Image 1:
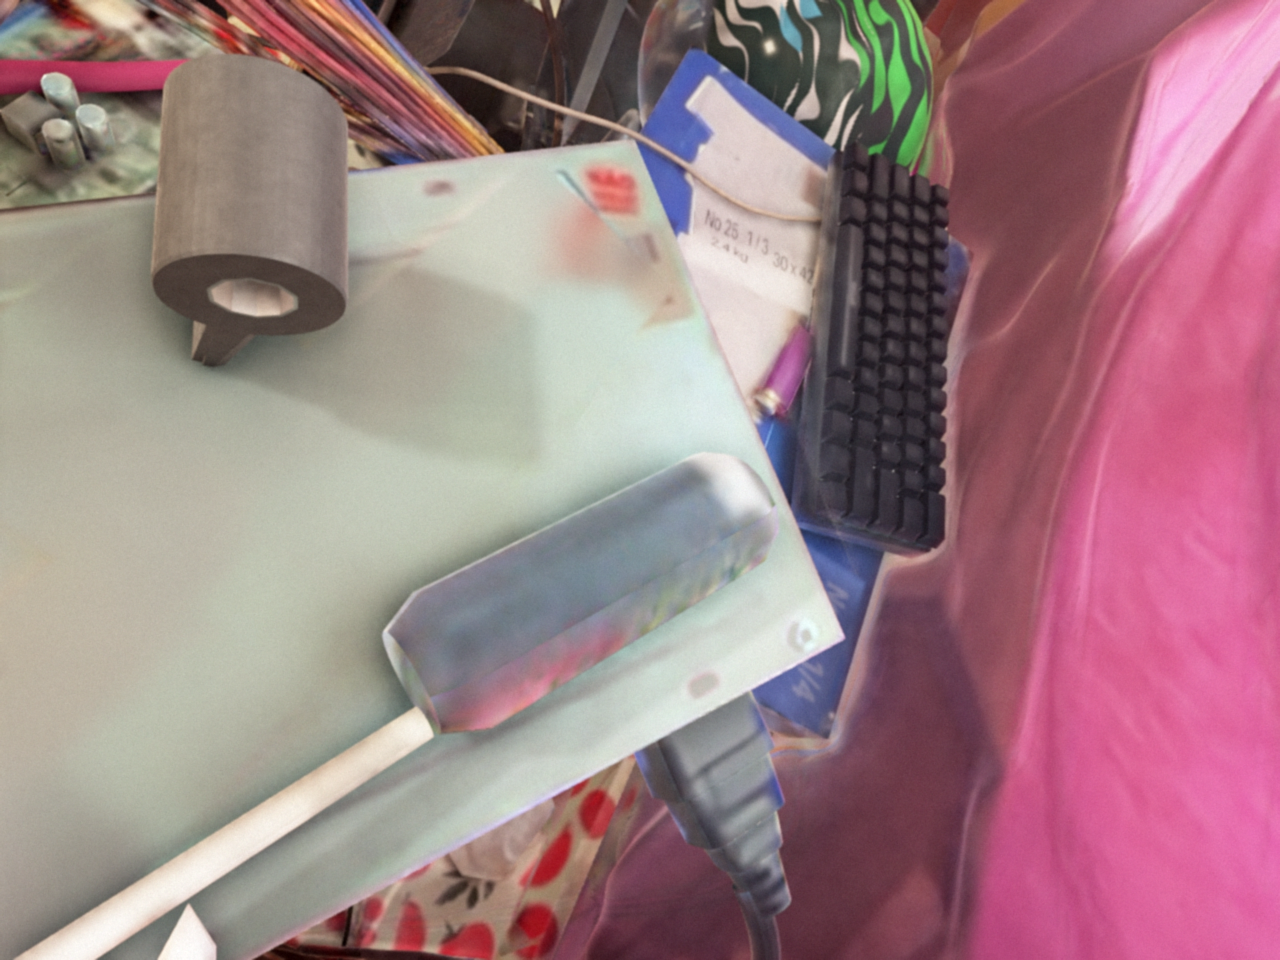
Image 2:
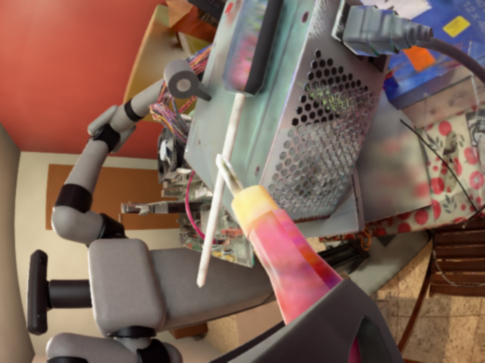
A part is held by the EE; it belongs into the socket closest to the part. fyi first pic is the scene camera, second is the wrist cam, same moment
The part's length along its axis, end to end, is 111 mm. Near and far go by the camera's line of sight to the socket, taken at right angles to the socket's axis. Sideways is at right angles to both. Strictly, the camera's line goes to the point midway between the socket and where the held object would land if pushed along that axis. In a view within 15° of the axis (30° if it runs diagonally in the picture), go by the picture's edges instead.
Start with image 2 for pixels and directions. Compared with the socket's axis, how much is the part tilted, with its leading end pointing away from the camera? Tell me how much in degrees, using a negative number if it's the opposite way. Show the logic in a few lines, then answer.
Leading end at (217, 153)
50 mm back along its center line: (267, 242)
If it were straight, that would be at (262, 243)
The difference has a component of 0.7 px further from the camera
At about 0.95 px/mm, that's 0.7 / 0.95 = 0.7 mm
Its back end leans asin(0.7 / 50) = 1° that way, so its leading end points nearer to the camera
=> -1
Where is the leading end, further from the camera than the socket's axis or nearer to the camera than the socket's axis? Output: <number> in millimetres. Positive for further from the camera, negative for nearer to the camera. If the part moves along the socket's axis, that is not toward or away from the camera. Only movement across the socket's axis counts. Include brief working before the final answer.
Image 2: leading end at (217, 153), socket at (183, 85)
Image 1: leading end at (188, 903), socket at (253, 298)
Let g be the gap along the axis, d the offset away from image 2's camera, and s the offset to the right in image 2
s ≈ 0.3 mm
In image 2 it looks 36.0 mm out along the axis: 0.43 g + 0.9 d = 36.0
In image 1 it looks 64.6 mm out along the axis: 0.9 g + 0.31 d + 0.32 s = 64.6
Solving: g = 69.3 mm, d = 6.9 mm
=> 6.9
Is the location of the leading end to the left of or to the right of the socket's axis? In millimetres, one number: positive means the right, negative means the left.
0.3
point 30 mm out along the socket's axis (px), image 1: (246, 532)
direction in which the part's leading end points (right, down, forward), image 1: [-0.08, -0.98, 0.20]
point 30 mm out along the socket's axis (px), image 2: (193, 104)
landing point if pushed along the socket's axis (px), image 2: (187, 92)
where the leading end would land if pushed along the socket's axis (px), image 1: (215, 310)
